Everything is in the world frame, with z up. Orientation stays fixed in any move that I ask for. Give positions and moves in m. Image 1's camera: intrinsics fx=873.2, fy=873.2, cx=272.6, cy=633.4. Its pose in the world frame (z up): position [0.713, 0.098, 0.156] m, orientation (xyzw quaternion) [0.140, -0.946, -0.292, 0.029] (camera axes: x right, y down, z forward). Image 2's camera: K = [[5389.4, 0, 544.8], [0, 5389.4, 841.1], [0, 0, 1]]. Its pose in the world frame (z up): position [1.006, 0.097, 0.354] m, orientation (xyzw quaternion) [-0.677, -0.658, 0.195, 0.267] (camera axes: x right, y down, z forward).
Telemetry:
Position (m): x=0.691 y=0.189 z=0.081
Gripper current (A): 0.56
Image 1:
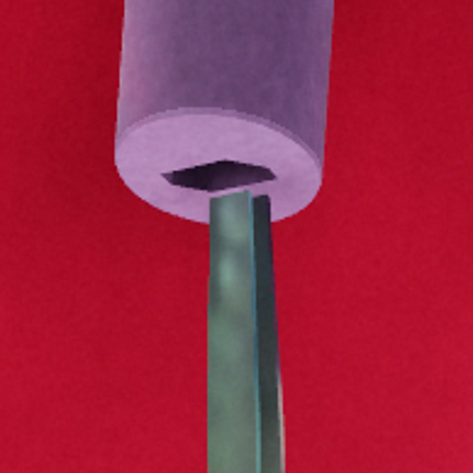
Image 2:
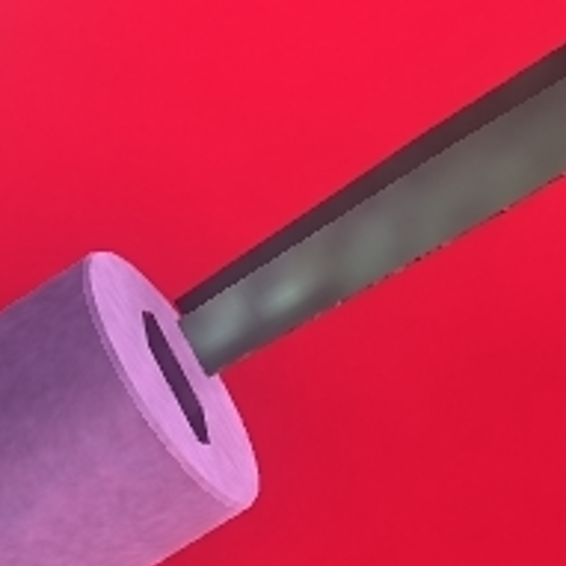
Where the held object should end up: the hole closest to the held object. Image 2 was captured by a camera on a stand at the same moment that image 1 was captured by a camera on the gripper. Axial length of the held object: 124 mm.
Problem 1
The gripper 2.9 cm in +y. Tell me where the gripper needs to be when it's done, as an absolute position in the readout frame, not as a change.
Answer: x=0.691 y=0.218 z=0.081

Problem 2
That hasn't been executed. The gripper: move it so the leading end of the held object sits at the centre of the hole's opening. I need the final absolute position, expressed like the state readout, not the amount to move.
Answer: x=0.694 y=0.188 z=0.080
